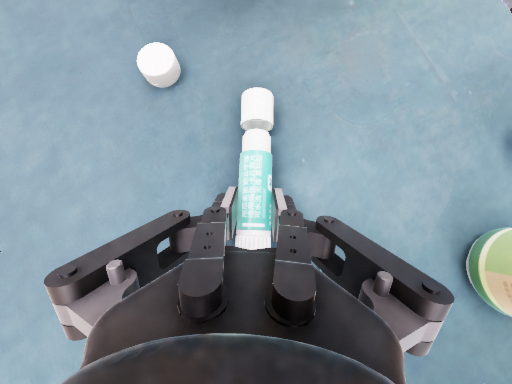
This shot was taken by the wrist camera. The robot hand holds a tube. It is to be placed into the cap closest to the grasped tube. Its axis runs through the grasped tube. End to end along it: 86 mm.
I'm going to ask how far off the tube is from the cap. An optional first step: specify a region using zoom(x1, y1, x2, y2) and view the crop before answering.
zoom(150, 70, 330, 250)
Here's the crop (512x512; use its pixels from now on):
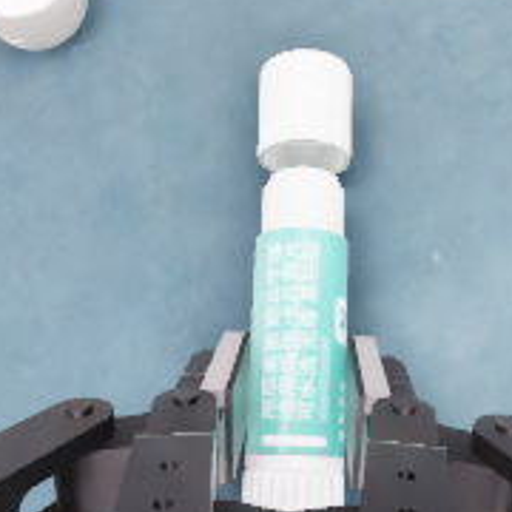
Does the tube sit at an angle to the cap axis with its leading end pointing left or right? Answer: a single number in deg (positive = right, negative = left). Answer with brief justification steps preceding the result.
Leading end at (304, 182)
50 mm back along its center line: (297, 368)
If it were straight, that would be at (300, 369)
The difference has a component of 2.5 px left
At about 3.95 px/mm, that's 2.5 / 3.95 = 0.6 mm
Its tail end leans asin(0.6 / 50) = 1° that way, so its leading end points right
Answer: 1
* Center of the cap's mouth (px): (304, 160)
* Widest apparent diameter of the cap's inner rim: 79 px
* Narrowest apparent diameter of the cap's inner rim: 35 px
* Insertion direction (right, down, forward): [0.02, -0.99, 0.14]
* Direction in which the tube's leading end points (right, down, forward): [0.03, -0.98, 0.18]
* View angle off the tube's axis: 65°
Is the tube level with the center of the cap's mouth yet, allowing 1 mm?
No
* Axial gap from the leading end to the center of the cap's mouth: 7.5 mm
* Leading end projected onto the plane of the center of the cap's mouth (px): (304, 156)
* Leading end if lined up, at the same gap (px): (303, 187)
